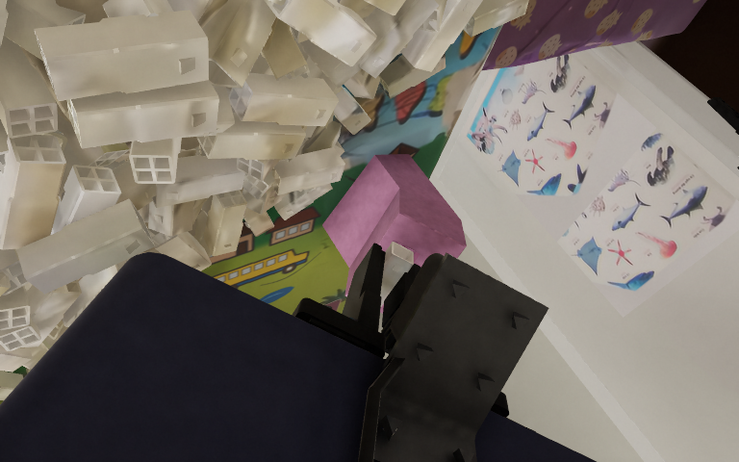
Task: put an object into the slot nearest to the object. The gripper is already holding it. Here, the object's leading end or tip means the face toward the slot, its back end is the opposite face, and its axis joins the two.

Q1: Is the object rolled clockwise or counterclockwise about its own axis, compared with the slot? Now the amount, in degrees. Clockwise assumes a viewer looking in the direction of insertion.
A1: clockwise, 1 degree
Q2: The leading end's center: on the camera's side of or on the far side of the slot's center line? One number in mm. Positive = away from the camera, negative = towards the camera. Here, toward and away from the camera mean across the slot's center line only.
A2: -14.3
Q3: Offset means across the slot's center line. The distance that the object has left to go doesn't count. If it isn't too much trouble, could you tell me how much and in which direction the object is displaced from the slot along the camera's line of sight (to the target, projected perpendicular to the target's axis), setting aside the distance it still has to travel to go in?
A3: 14.3 mm toward the camera
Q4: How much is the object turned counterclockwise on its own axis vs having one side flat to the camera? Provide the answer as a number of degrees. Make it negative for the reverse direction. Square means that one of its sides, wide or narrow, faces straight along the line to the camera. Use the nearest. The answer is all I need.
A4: -27
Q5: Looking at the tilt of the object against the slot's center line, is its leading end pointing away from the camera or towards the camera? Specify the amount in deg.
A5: away, 1 degree
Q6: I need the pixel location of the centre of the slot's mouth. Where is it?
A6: [390, 271]
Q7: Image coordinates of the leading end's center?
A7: [386, 270]
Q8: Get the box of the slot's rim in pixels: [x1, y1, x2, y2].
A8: [361, 240, 420, 301]
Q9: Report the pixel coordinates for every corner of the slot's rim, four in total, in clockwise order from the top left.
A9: [393, 240], [420, 253], [386, 301], [361, 289]
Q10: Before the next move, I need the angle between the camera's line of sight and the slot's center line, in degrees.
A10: 33 degrees
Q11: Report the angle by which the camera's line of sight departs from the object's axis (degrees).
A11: 32 degrees
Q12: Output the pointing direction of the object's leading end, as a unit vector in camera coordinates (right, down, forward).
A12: [0.07, -0.47, 0.88]
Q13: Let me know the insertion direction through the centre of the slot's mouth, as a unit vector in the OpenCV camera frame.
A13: [0.05, -0.48, 0.87]
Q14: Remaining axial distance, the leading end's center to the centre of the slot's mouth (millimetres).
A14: 20.7 mm
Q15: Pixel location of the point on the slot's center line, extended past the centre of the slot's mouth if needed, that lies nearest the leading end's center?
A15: [389, 299]
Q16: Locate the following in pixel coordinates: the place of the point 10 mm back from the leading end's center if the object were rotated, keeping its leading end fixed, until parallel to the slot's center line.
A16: [385, 284]
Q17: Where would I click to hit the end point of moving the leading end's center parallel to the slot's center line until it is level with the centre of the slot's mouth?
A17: [387, 244]
